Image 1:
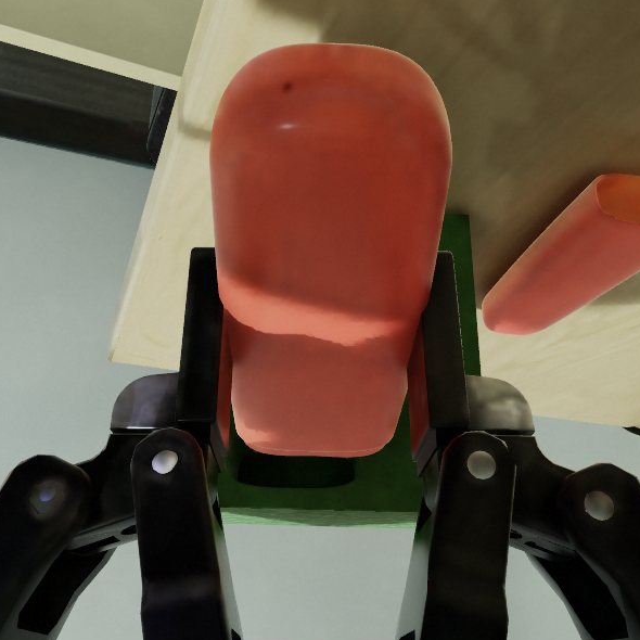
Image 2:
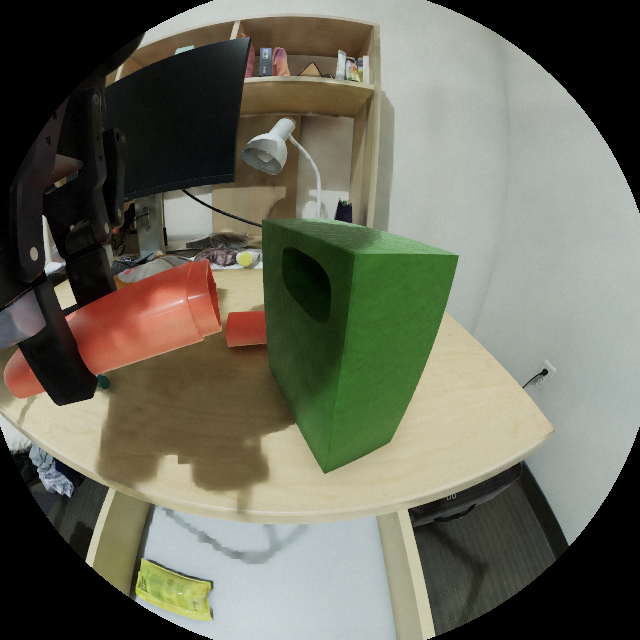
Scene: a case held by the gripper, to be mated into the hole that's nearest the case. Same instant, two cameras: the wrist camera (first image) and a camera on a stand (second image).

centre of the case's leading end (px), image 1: (314, 426)
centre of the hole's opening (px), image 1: (292, 455)
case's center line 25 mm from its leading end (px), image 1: (317, 385)
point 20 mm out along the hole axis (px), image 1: (290, 440)
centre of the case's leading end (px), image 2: (213, 289)
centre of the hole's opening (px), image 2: (300, 279)
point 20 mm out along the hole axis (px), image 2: (244, 287)
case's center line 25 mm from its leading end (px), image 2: (150, 311)
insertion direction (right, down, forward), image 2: [0.89, -0.17, 0.41]
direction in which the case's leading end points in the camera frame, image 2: [0.90, -0.30, 0.32]
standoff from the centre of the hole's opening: 30.3 mm
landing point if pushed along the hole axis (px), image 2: (293, 278)
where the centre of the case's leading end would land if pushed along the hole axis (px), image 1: (314, 450)
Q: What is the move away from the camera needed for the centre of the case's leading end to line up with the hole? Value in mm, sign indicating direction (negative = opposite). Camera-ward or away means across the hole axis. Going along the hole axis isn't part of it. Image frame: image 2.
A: -7.1
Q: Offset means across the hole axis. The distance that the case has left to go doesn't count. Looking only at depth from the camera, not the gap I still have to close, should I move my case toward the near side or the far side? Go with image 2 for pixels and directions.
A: Toward the near side.
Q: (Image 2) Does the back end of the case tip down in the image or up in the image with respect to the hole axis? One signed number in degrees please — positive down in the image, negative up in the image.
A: +8
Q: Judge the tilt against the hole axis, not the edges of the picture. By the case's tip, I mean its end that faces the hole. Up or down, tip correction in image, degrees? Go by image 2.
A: Down 8°
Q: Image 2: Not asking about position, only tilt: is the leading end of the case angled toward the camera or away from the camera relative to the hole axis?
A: toward
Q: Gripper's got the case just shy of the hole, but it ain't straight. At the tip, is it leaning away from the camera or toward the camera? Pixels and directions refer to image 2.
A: Toward
